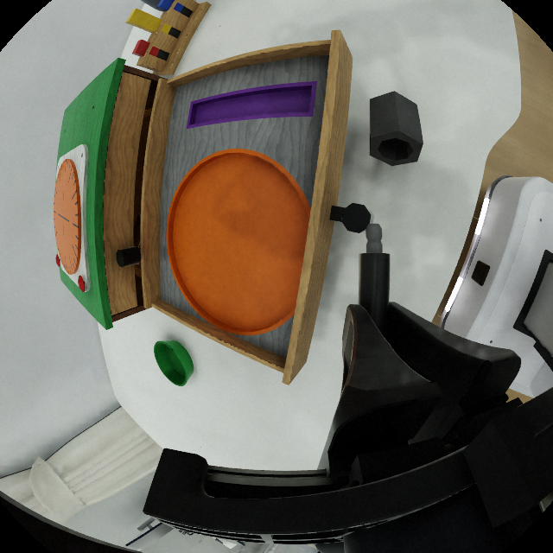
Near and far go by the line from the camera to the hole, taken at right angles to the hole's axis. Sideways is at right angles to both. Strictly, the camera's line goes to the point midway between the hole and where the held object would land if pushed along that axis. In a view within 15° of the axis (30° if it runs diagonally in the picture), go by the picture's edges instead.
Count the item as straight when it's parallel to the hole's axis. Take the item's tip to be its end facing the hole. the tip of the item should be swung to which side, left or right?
right
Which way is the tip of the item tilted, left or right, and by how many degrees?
Left, 6 degrees
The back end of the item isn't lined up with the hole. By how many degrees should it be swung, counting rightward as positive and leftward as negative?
-6°
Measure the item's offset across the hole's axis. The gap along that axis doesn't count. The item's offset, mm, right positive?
-10 mm
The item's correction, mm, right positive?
10 mm
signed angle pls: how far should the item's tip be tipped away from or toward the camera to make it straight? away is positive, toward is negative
+13°
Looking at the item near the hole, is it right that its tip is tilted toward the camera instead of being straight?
Yes
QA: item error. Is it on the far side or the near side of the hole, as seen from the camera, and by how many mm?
Far side, 4 mm
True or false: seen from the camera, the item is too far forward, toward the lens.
False
